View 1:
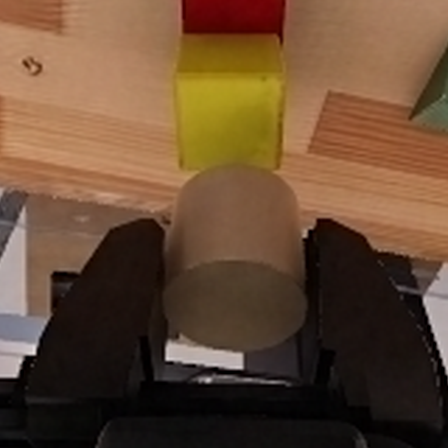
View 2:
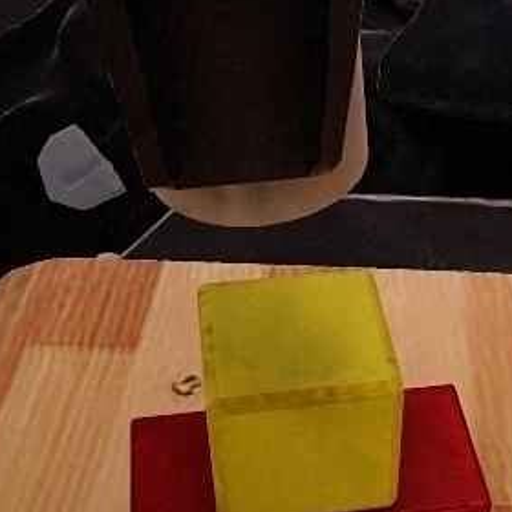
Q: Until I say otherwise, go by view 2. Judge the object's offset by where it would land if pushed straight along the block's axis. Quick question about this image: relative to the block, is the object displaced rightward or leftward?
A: It's displaced leftward.
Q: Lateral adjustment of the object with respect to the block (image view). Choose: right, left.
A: Right
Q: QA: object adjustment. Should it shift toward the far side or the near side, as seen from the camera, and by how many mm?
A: Far side, 2.4 mm
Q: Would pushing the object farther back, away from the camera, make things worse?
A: No
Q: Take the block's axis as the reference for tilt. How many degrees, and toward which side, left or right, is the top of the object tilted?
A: 4 degrees, left
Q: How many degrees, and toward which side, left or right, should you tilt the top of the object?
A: 4 degrees, right
